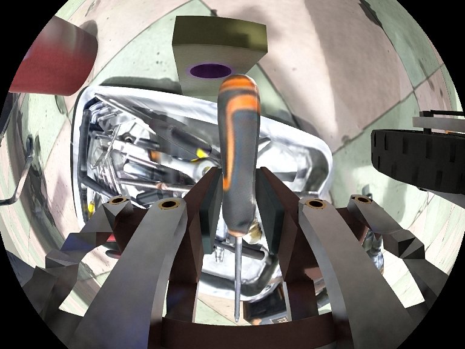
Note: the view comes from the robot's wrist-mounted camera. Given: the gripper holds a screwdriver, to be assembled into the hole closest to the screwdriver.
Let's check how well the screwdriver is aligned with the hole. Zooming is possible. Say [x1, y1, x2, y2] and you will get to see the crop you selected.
[130, 60, 320, 250]
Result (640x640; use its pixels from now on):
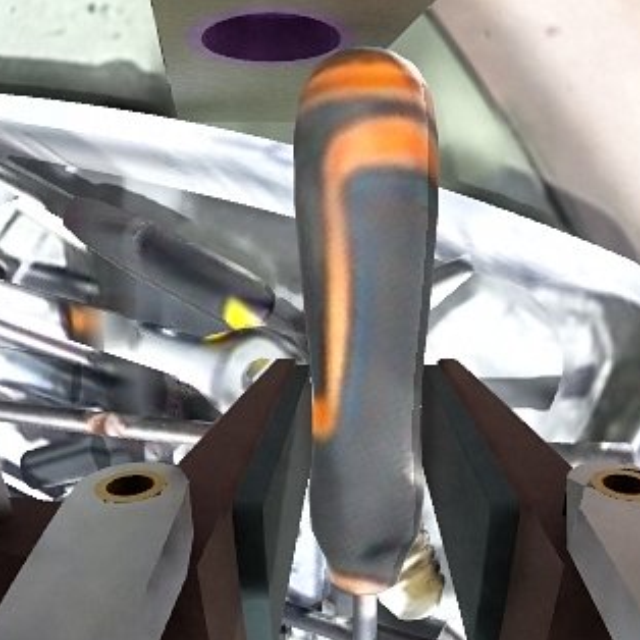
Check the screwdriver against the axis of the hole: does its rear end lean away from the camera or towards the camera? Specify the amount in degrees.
towards, 5°
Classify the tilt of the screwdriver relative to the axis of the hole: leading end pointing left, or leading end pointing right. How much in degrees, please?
0°
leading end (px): (365, 56)
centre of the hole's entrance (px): (271, 40)
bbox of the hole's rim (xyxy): [201, 12, 341, 62]
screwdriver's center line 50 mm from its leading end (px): (367, 300)
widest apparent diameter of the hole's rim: 140 px
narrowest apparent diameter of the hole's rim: 49 px
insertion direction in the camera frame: [0.01, -0.97, -0.24]
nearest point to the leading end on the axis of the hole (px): (270, 59)
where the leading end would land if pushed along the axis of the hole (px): (365, 37)
